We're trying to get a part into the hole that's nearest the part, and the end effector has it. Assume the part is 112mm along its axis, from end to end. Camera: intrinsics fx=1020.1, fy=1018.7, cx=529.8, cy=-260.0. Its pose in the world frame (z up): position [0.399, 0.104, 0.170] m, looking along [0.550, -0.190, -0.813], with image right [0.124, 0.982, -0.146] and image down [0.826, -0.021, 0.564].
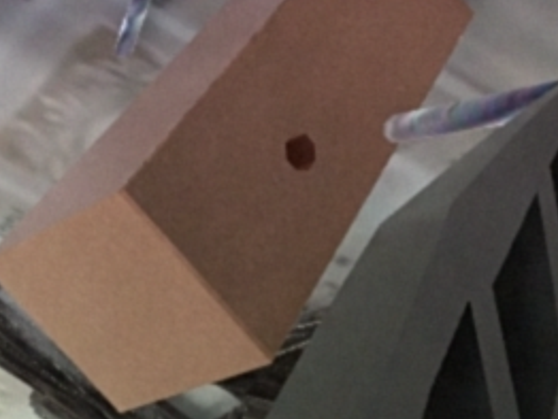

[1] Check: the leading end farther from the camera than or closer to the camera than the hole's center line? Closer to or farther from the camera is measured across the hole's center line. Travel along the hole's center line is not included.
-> Farther
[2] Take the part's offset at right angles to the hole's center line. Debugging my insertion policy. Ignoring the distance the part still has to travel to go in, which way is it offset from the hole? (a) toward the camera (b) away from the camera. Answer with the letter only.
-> b
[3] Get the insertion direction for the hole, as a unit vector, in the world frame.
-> [0.57, -0.82, 0.00]
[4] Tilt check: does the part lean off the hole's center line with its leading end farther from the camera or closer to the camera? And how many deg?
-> Farther, 18 degrees
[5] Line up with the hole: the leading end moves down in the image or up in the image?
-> Up
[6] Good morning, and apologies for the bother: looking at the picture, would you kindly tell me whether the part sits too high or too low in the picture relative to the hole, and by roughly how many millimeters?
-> Too low, by 3.4 mm
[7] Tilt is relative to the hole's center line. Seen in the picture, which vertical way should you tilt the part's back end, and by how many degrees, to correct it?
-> Up, 6°
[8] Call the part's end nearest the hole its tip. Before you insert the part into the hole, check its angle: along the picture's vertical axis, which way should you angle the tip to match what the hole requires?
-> Down
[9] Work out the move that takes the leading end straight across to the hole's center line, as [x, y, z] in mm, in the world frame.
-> [-3.6, -2.5, -0.1]
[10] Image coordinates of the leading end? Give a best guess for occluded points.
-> x=395, y=129
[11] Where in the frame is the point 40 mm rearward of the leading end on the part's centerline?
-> x=523, y=104
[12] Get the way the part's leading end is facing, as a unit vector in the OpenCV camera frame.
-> [-0.57, 0.37, 0.73]
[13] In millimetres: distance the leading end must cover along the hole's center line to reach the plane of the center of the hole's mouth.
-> 21.5 mm
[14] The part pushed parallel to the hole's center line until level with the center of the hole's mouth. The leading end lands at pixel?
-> x=318, y=164
